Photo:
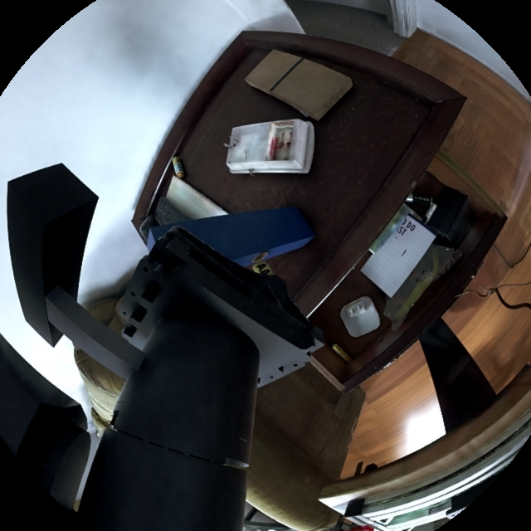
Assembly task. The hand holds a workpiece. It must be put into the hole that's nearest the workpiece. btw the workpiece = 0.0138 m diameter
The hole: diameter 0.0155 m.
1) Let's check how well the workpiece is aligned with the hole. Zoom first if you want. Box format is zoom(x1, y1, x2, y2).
zoom(210, 220, 310, 320)
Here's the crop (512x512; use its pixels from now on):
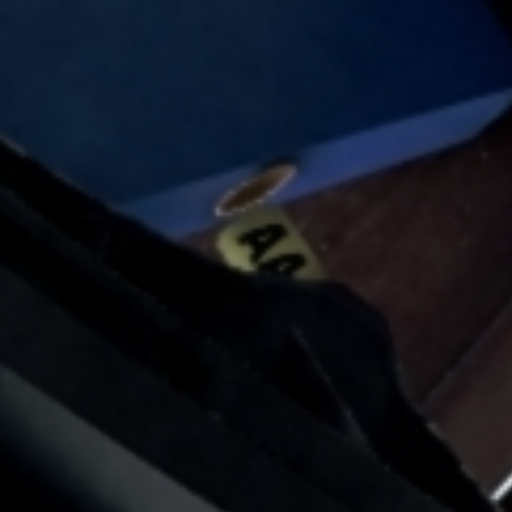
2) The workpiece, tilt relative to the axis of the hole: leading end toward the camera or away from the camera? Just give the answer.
away
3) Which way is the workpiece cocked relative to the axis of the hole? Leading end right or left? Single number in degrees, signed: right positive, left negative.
-3
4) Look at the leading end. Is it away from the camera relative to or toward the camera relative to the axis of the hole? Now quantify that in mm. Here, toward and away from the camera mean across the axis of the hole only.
Can't tell exactly from this view: somewhere between 16 mm toward and 1 mm toward. I'd look again from closer, or from another side.
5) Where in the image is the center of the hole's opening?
(255, 190)
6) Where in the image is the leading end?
(247, 224)
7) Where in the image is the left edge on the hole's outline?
(220, 211)
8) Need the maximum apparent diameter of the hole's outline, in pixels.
81 px
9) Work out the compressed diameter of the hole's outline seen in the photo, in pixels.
20 px
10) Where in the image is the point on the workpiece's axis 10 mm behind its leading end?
(275, 266)
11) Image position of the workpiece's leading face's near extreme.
(240, 212)
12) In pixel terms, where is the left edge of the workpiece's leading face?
(216, 244)
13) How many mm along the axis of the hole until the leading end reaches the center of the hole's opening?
6 mm
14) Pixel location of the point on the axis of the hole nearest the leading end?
(270, 215)
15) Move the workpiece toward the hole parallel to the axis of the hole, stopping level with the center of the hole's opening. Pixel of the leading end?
(232, 198)
